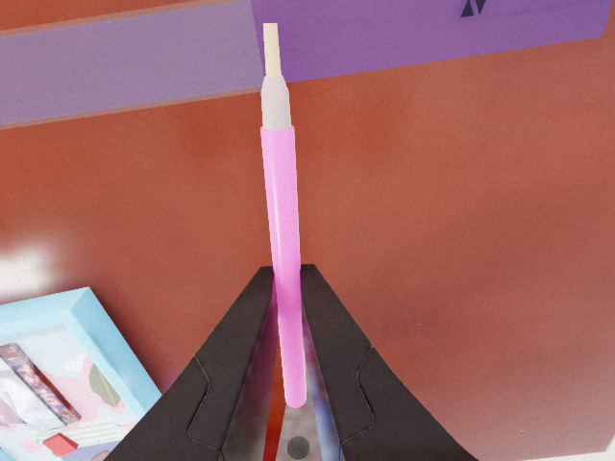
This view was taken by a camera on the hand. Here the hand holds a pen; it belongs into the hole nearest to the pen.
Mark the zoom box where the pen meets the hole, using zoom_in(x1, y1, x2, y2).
zoom_in(230, 281, 410, 461)
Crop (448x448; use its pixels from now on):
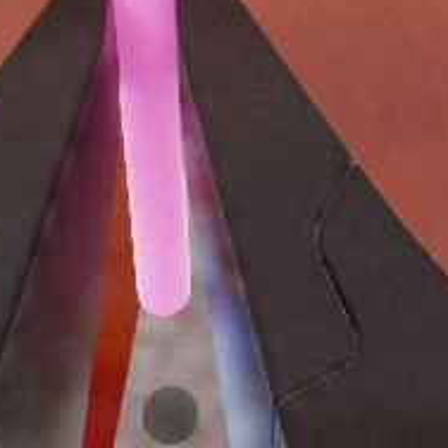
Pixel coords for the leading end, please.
(164,290)
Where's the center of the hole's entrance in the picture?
(170,414)
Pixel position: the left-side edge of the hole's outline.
(142,417)
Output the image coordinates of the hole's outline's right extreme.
(198,412)
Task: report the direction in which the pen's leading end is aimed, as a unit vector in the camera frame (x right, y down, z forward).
[0.03, 0.88, 0.47]
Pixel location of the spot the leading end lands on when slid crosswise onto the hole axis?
(165,308)
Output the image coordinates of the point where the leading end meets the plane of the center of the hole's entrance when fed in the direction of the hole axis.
(169,396)
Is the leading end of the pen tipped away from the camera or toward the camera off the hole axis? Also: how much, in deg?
1 degree toward
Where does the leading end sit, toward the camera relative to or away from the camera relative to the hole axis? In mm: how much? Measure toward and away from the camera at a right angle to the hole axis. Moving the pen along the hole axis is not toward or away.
2.6 mm away
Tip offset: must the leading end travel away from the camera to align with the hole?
No
